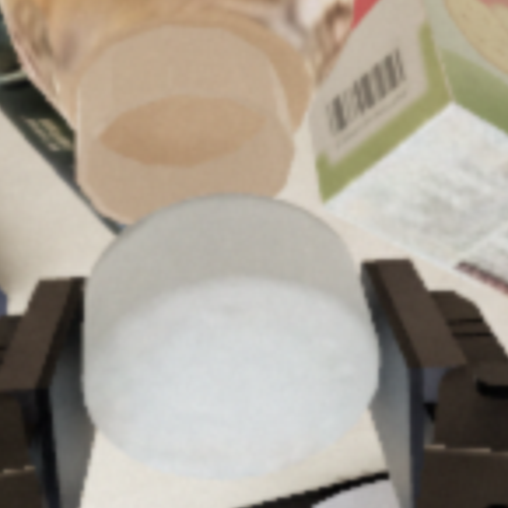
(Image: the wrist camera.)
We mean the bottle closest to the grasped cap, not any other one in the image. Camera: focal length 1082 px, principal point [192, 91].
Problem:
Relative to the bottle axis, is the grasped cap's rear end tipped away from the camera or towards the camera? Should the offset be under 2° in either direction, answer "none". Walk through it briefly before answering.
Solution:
If it were straight, the grasped cap would be seen about 55° from end-on
It's seen about 45° from end-on
Its rear end leans 55 - 45 = 10° towards the camera, so its leading end points away from the camera
=> Towards
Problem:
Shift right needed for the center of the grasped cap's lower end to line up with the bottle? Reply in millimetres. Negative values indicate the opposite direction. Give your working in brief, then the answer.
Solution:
Leading end at [221, 297], bottle at [186, 167]
Gap along the axis ≈ 19.7 mm
Pushed straight on, it lands at [209, 191]
Its miss has a component of 21.3 px right
Scale that way ≈ 6.55 px/mm
Offset = 21.3 / 6.55 = 3.3 mm
=> -3.3
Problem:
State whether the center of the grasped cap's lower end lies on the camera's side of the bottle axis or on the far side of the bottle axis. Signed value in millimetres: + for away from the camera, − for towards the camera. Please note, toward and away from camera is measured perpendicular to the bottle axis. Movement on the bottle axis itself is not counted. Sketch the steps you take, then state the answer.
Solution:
Leading end at [221, 297], bottle at [186, 167]
Gap along the axis ≈ 19.7 mm
Pushed straight on, it lands at [209, 191]
Its miss has a component of 26.6 px away from the camera
Scale that way ≈ 4.34 px/mm
Offset = 26.6 / 4.34 = 6.1 mm
=> 6.1
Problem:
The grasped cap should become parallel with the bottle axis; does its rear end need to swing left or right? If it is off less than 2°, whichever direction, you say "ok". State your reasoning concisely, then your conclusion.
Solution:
Leading end at [221, 297]
10 mm back along its center line: [228, 350]
If it were straight, that would be at [227, 358]
The difference has a component of 1.2 px right
At about 7.44 px/mm, that's 1.2 / 7.44 = 0.2 mm
Its rear end leans asin(0.2 / 10) = 1° that way, so its leading end points left
=> ok
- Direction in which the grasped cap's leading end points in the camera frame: [-0.07, -0.55, 0.83]
